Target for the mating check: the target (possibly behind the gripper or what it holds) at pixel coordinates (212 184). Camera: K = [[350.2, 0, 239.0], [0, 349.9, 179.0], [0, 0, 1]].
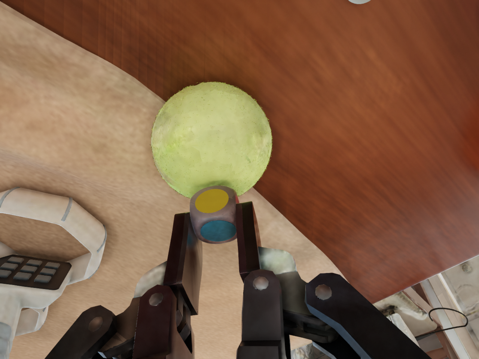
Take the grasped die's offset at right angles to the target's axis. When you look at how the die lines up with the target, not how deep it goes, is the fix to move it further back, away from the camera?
No
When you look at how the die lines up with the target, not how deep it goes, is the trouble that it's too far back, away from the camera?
Yes
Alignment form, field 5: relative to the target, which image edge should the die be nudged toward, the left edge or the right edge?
Left edge
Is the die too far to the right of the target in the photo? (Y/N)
Y
